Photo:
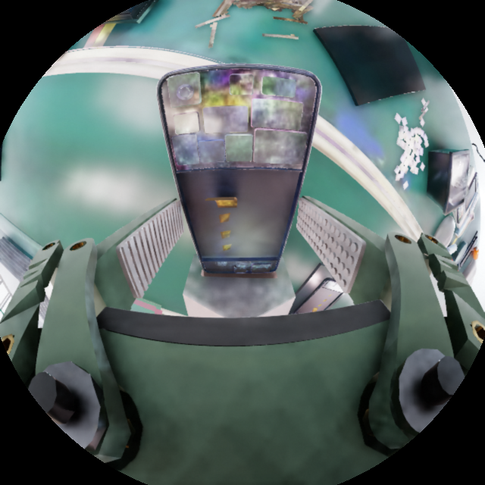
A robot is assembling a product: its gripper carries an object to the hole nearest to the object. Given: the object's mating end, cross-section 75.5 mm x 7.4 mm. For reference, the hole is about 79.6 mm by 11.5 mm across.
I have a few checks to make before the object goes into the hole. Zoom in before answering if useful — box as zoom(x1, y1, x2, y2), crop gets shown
zoom(60, 70, 350, 360)
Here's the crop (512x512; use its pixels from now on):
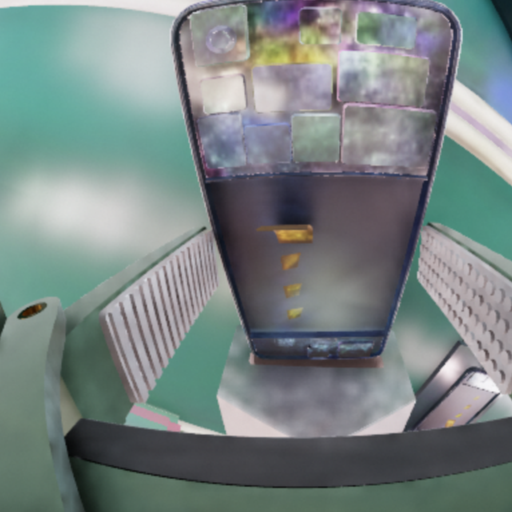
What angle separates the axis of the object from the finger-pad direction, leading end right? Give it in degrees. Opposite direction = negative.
0
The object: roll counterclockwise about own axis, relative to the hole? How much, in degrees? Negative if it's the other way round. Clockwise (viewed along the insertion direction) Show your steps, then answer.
Across its leading end, its midline runs from (261, 355) to (374, 354)
Matched to the hole, that would run from (261, 355) to (374, 354)
So it's rolled about 0°
Answer: 0
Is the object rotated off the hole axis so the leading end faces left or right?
right
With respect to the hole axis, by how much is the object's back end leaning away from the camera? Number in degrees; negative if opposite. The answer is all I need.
-19
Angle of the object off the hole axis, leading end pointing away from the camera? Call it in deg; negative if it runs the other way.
19
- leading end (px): (318, 355)
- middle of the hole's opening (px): (317, 360)
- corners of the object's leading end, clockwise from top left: (261, 350), (373, 348), (375, 359), (260, 361)
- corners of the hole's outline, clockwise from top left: (251, 350), (381, 355), (384, 368), (248, 363)
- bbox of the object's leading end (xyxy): [260, 348, 375, 361]
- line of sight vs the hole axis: 47 degrees
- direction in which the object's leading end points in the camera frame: [-0.01, 0.62, 0.79]
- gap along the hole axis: 3.7 mm
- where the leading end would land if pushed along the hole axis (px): (317, 360)
